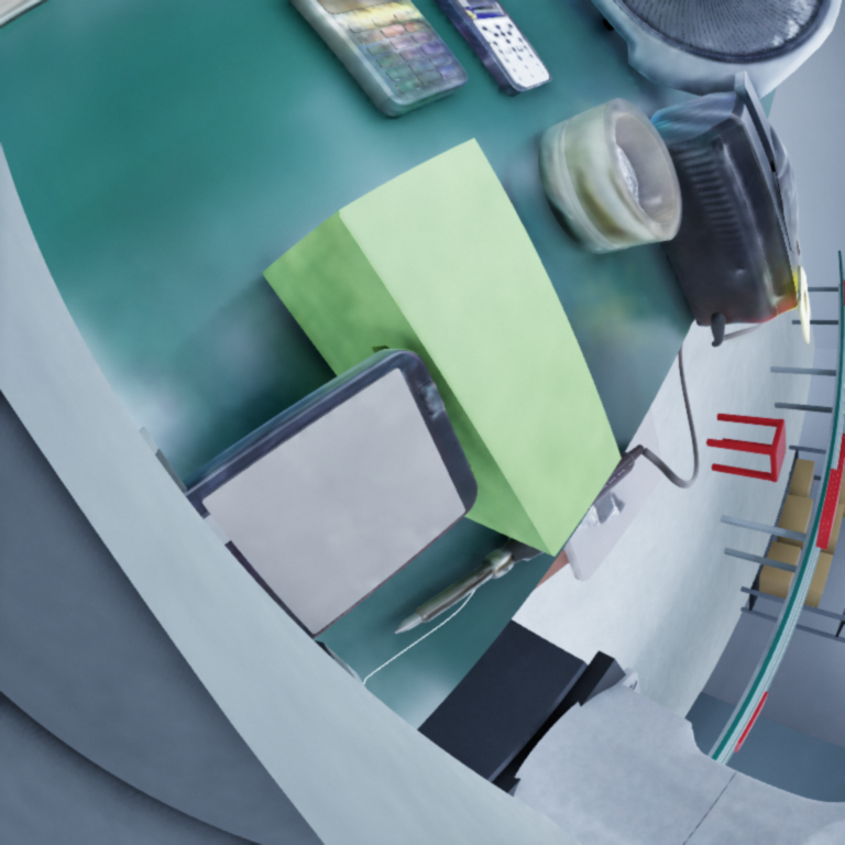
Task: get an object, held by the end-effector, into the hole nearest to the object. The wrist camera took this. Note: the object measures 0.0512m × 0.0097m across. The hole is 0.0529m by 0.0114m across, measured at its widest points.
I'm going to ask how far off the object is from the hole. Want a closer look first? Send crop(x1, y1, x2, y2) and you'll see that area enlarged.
crop(160, 190, 600, 630)
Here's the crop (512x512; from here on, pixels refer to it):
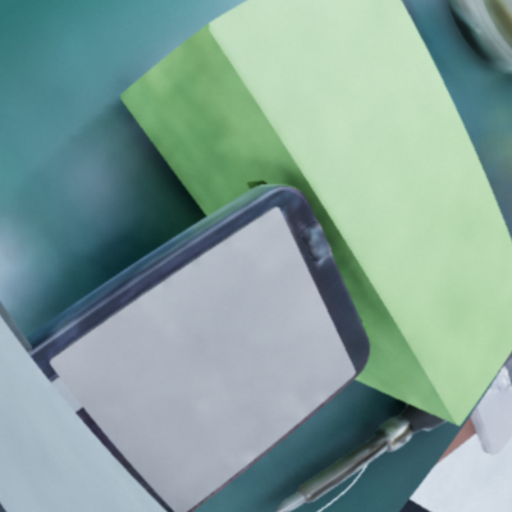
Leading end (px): (334, 276)
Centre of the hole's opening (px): (314, 266)
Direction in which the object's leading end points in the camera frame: [0.74, -0.54, 0.39]
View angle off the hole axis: 69 degrees
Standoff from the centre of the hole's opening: 4.5 mm
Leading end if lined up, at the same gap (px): (302, 278)
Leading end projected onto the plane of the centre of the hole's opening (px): (347, 263)
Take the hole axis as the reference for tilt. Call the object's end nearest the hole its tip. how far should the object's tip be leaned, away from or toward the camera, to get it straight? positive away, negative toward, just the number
-3°
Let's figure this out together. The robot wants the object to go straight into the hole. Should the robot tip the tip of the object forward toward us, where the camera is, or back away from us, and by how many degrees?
Forward toward us, 3 degrees.
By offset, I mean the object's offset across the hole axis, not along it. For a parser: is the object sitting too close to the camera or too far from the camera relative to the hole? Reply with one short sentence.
It is too close to the camera.
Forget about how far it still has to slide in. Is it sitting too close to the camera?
Yes
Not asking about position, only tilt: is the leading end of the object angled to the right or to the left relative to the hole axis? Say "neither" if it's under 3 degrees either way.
Right
